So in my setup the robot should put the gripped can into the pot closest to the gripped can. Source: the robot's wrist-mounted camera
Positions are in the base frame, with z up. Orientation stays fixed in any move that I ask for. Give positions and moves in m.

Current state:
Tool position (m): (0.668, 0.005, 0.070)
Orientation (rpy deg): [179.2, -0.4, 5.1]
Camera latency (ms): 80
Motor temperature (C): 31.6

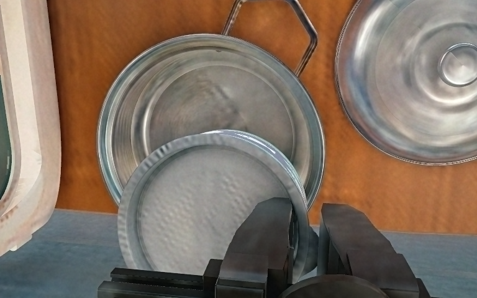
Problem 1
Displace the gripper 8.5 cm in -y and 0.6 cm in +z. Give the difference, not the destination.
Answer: (0.000, -0.085, 0.006)
